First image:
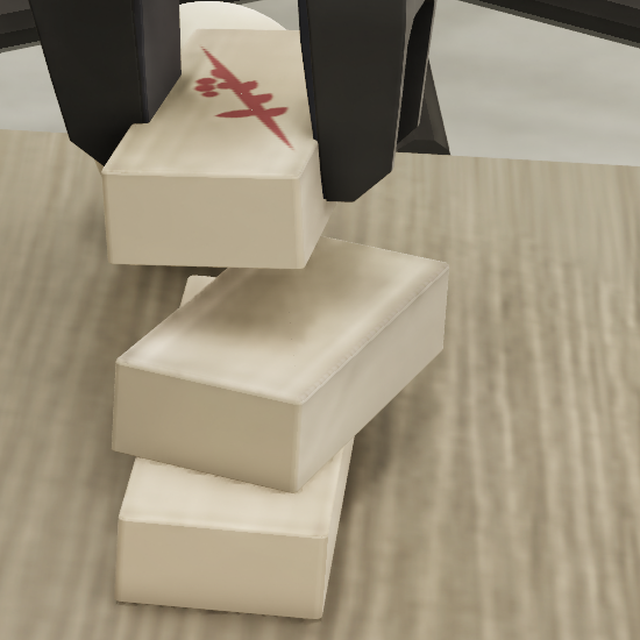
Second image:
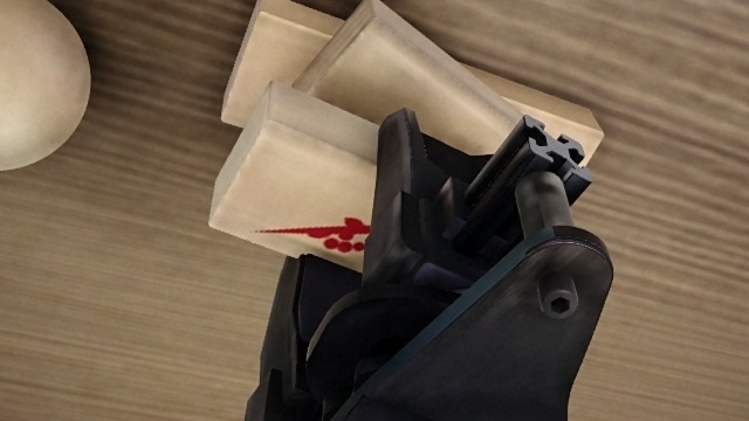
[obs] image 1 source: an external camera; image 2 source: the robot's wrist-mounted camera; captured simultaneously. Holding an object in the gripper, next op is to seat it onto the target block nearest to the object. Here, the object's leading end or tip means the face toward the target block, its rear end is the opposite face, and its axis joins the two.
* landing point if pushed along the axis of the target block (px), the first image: (244, 271)
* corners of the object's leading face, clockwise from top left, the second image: (271, 77), (528, 190), (457, 275), (214, 182)
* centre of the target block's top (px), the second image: (433, 143)
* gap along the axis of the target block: 13 mm
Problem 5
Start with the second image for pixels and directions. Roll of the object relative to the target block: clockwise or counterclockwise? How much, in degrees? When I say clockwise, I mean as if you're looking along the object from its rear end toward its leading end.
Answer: 11 degrees counterclockwise
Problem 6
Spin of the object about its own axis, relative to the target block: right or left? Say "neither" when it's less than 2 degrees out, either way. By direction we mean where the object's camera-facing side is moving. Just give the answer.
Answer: left
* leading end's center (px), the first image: (249, 188)
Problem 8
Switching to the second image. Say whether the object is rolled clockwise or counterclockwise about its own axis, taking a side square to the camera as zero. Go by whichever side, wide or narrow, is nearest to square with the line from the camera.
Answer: clockwise
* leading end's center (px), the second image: (373, 186)
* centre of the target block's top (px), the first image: (288, 308)
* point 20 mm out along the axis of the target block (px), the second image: (445, 189)
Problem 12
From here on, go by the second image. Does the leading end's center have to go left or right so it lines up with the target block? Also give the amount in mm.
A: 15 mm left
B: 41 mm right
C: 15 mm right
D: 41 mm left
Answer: C
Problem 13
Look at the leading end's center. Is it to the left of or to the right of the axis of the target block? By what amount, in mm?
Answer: 15 mm left
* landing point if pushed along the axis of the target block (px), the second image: (369, 155)
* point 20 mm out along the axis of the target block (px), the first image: (297, 183)
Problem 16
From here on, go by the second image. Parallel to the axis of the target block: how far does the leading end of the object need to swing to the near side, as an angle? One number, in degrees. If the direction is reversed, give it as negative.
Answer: -6
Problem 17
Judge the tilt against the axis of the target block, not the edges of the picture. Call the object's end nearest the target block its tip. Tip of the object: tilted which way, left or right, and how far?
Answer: 3° to the right
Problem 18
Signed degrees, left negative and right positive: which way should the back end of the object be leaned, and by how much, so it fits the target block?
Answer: +3°
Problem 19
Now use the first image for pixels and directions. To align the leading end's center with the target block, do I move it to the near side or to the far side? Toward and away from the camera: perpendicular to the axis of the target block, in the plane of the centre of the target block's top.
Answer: near side
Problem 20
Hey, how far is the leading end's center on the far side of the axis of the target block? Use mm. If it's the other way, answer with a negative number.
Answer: 13
